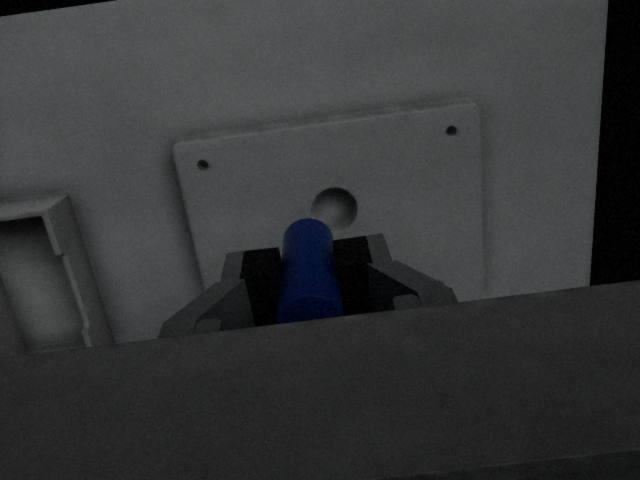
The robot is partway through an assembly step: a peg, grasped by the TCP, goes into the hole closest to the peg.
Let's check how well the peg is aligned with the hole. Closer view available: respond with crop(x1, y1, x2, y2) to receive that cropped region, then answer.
crop(220, 150, 400, 330)
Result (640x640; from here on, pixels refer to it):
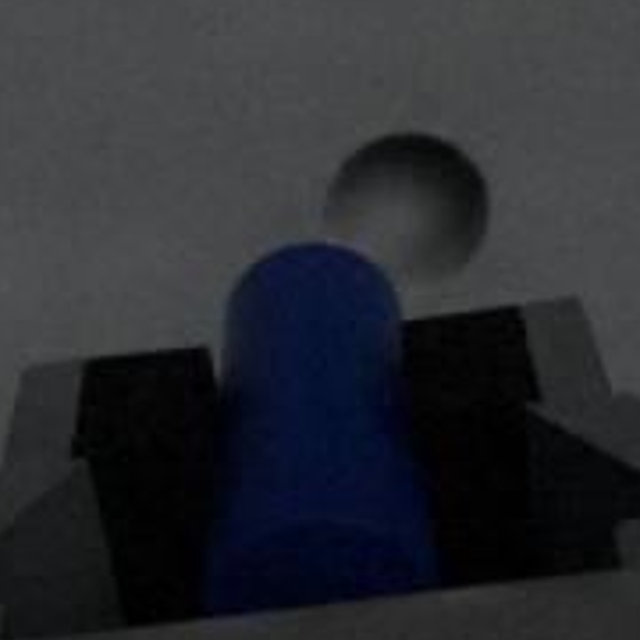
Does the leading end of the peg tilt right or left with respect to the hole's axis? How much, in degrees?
right, 0.9°
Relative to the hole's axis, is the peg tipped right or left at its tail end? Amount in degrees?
left, 0.9°
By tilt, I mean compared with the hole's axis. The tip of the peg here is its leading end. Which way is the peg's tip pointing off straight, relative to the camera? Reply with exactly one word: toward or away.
toward
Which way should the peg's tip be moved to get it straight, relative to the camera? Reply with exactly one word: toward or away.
away
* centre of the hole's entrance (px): (406, 213)
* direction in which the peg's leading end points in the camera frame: [-0.03, -0.40, 0.91]
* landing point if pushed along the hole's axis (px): (307, 216)
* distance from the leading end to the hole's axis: 10.5 mm
